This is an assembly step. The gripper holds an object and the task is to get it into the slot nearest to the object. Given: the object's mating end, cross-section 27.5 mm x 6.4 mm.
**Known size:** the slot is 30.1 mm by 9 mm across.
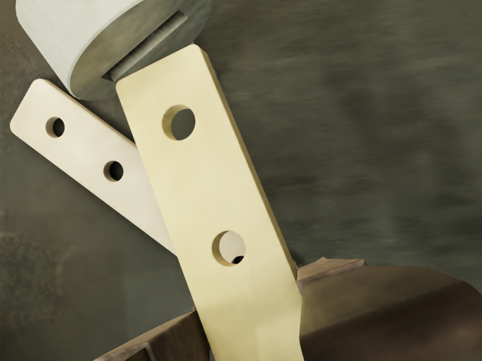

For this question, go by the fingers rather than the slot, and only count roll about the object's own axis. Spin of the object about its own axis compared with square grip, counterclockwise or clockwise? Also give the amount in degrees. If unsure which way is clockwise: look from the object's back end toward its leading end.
Counterclockwise, 3°
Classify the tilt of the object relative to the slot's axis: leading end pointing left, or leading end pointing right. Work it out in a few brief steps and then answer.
Leading end at (158, 64)
50 mm back along its center line: (220, 228)
If it were straight, that would be at (263, 206)
The difference has a component of 46.7 px left
At about 3.66 px/mm, that's 46.7 / 3.66 = 12.8 mm
Its back end leans asin(12.8 / 50) = 15° that way, so its leading end points right
Answer: Right
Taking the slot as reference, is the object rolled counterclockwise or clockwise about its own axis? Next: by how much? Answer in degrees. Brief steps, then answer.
Across its leading end, its midline runs from (119, 85) to (198, 43)
Matched to the slot, that would run from (118, 85) to (199, 44)
So it's rolled about 2° counterclockwise
Answer: Counterclockwise, 2°
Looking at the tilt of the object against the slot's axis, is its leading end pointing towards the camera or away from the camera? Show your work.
If it were straight, the object would be seen about 70° from end-on
It's seen about 65° from end-on
Its back end leans 70 - 65 = 5° towards the camera, so its leading end points away from the camera
Answer: Away
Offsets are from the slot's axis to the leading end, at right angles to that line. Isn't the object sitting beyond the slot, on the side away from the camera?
No
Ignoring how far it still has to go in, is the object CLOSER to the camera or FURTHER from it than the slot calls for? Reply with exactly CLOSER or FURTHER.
CLOSER
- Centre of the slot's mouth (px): (144, 47)
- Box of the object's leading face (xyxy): [113, 39, 202, 88]
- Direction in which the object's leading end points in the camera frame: [-0.36, -0.92, 0.16]
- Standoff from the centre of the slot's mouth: 8.0 mm
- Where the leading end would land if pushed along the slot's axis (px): (141, 42)
